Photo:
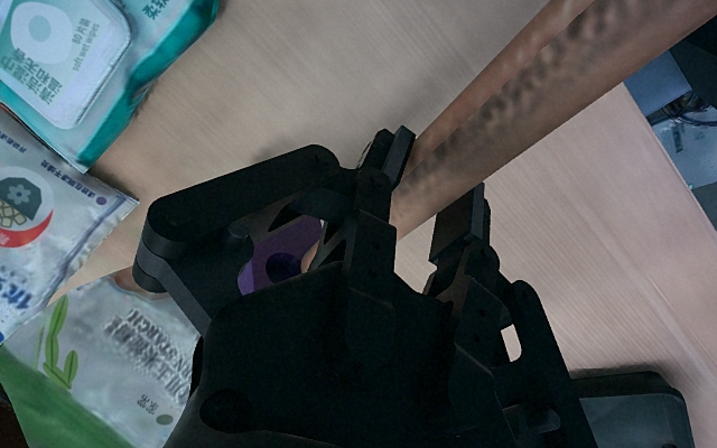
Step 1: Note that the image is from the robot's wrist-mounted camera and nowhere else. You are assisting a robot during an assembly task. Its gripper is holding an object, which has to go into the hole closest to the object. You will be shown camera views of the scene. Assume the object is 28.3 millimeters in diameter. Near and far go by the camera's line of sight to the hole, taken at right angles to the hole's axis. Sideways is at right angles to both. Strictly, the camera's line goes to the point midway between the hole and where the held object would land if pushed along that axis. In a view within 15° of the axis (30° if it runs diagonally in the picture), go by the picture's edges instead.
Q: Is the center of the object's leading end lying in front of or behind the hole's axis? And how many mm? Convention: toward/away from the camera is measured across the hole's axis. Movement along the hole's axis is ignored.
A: Behind, 12.7 mm
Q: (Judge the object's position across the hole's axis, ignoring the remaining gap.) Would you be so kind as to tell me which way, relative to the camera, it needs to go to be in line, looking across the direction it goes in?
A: Toward the camera
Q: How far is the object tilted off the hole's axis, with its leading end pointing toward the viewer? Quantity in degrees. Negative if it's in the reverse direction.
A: -19.0
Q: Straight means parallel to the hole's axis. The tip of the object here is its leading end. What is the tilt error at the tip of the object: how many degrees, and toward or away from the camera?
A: 19.0° away from the camera
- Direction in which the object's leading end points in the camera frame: [-0.43, 0.39, 0.81]
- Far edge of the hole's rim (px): [299, 259]
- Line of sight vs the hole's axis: 43.1 deg
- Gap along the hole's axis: 7.9 mm
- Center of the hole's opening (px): [287, 271]
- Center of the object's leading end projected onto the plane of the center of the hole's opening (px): [315, 275]
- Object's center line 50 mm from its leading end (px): [353, 241]
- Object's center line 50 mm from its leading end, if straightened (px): [362, 220]
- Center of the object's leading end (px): [321, 268]
